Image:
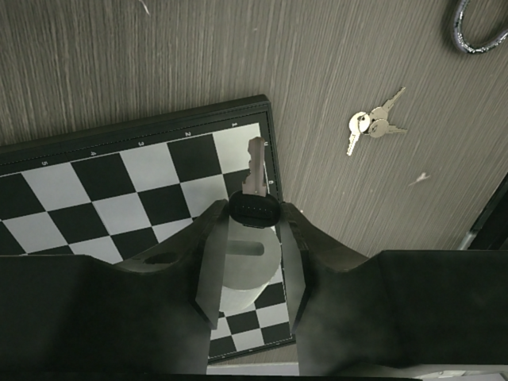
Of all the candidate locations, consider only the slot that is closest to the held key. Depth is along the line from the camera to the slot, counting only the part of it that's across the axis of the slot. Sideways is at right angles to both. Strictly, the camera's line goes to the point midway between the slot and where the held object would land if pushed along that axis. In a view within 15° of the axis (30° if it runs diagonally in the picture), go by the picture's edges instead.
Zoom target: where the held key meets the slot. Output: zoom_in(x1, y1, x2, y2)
zoom_in(210, 90, 410, 290)
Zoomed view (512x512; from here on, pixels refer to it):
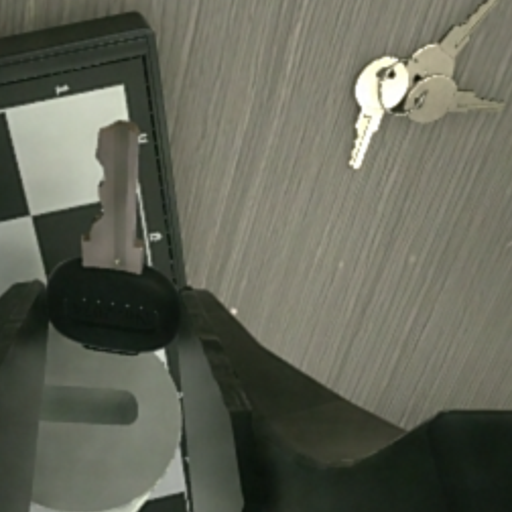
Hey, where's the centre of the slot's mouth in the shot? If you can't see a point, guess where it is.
[77, 404]
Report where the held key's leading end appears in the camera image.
[112, 343]
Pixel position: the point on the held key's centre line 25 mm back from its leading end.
[112, 276]
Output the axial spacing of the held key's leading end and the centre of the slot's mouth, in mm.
30
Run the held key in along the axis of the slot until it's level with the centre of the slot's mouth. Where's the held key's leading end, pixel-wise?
[84, 404]
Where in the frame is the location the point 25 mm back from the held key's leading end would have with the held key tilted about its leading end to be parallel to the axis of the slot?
[142, 277]
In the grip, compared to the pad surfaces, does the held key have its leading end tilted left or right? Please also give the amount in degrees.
1° left
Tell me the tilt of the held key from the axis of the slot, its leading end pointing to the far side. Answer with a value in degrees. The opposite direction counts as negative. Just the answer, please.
5
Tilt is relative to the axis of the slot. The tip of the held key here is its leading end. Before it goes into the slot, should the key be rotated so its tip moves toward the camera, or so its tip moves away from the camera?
It should be rotated so its tip moves toward the camera.
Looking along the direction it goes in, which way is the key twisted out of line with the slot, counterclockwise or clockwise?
It's twisted 12° clockwise out of line.
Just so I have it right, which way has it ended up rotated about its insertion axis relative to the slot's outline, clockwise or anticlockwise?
Clockwise
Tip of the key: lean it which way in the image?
Left
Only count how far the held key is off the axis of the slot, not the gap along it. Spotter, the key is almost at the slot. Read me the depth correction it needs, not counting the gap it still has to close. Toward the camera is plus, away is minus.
+1 mm
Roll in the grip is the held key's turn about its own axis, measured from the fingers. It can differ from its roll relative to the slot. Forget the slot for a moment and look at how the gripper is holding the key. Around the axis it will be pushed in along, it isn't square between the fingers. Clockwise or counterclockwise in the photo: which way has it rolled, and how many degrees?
clockwise, 9 degrees
